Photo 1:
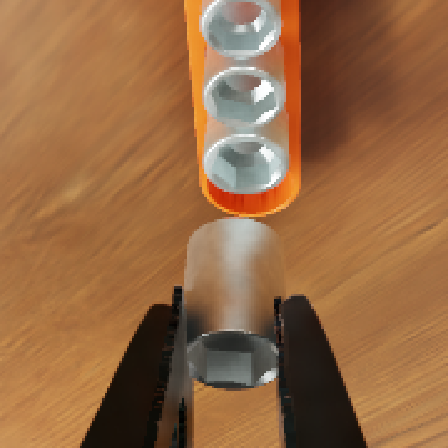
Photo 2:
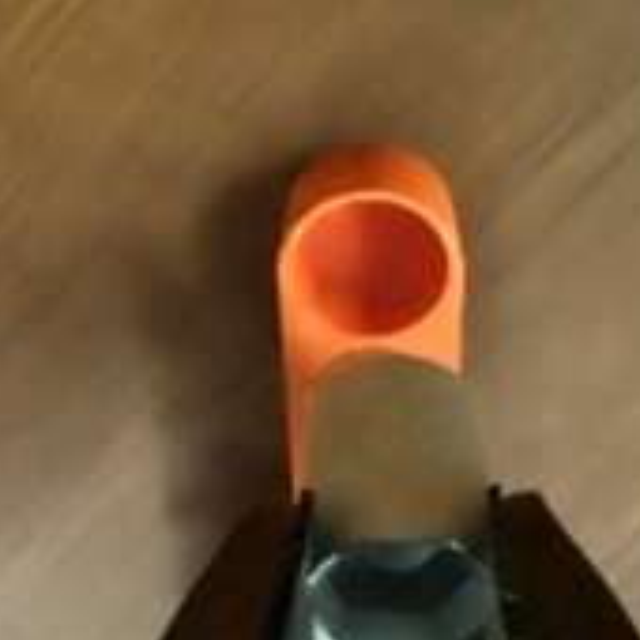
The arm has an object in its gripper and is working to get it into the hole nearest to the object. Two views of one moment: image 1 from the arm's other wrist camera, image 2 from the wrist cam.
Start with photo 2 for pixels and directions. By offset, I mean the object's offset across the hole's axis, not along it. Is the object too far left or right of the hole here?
right
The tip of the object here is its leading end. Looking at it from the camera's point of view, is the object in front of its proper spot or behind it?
behind
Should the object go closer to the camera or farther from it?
Closer
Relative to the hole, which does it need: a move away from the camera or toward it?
toward
